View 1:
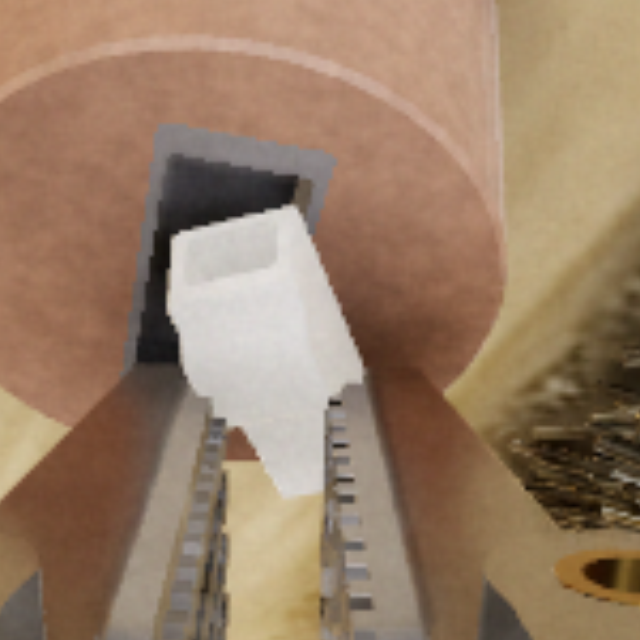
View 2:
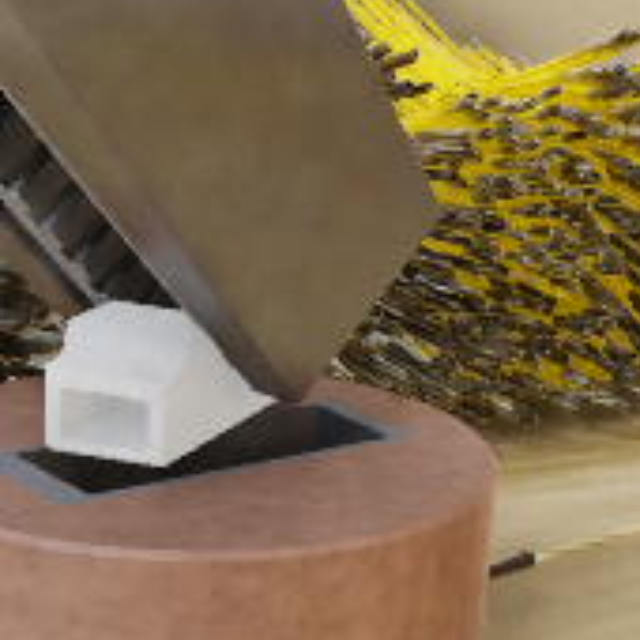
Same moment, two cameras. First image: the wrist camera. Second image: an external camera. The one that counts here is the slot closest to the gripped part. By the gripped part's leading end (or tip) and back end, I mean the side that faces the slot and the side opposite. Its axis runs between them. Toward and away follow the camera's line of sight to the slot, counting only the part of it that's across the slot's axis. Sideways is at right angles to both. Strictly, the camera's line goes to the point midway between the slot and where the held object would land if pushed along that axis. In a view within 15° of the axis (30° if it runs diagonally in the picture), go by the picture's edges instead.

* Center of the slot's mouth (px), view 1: (212, 298)
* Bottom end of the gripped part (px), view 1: (288, 334)
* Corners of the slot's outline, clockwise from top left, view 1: (167, 153), (316, 180), (246, 410), (129, 392)
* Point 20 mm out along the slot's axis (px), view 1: (200, 516)
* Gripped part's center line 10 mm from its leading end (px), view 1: (287, 436)
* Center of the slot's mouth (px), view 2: (215, 444)
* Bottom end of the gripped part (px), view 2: (190, 412)
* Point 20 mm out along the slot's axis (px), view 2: (224, 215)
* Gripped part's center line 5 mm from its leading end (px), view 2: (191, 358)
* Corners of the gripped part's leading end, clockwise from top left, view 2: (42, 449), (211, 365), (312, 381), (165, 469)
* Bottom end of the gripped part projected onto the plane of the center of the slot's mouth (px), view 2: (190, 418)
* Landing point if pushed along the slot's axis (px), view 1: (289, 328)

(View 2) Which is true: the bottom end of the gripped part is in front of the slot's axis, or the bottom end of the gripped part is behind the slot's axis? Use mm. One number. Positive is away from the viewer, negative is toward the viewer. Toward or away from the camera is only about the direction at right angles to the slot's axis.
7

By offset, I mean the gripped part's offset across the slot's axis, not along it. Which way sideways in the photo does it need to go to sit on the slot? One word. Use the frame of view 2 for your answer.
right

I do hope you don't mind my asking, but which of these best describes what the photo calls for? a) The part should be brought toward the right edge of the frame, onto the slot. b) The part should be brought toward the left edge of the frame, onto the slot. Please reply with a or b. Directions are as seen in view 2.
a

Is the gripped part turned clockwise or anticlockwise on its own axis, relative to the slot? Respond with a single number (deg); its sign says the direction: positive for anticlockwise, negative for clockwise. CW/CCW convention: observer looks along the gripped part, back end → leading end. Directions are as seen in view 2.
30

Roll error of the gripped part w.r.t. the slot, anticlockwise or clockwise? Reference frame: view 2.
Anticlockwise

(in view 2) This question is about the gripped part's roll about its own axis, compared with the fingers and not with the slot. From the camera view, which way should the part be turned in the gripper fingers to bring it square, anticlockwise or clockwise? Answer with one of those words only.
clockwise

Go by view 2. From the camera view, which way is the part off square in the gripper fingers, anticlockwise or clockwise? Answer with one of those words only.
anticlockwise

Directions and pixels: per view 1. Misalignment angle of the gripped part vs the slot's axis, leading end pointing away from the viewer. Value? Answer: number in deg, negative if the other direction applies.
1
